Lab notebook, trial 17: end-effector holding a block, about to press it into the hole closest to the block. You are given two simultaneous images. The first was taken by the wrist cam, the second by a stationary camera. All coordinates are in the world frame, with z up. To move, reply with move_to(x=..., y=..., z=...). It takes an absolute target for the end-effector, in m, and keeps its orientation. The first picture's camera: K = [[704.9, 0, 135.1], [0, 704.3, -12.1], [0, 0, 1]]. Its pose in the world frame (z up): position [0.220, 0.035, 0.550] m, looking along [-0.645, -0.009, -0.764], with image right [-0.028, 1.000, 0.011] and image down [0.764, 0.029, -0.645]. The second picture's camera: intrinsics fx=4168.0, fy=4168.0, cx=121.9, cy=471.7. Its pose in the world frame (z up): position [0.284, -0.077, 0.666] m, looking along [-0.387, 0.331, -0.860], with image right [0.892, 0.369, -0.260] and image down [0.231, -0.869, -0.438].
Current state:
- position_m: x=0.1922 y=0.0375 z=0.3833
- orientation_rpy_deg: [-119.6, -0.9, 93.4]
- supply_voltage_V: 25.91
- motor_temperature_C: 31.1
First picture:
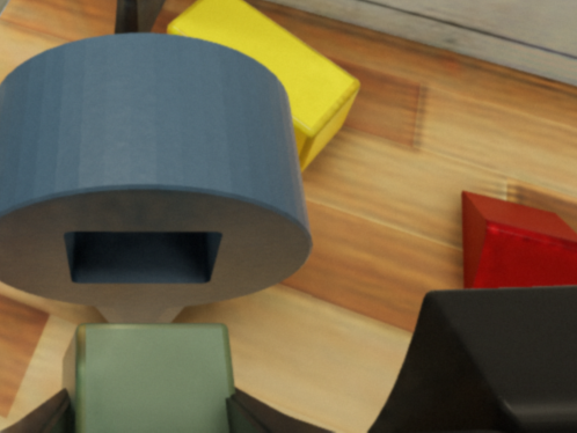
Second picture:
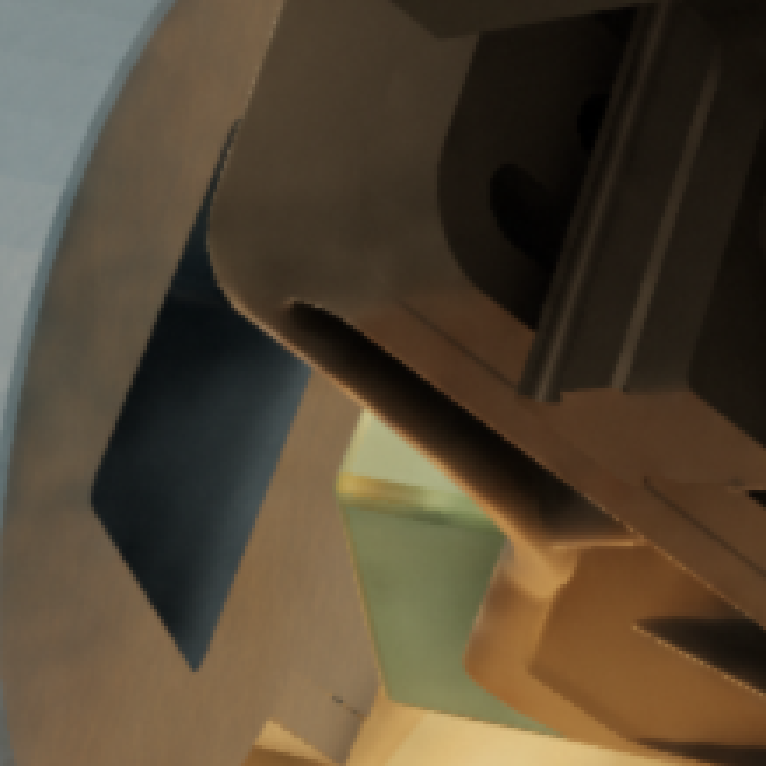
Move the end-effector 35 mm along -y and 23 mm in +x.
move_to(x=0.2152, y=0.0025, z=0.3833)
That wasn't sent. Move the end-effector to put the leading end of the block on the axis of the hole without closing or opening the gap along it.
move_to(x=0.1922, y=0.0379, z=0.3815)
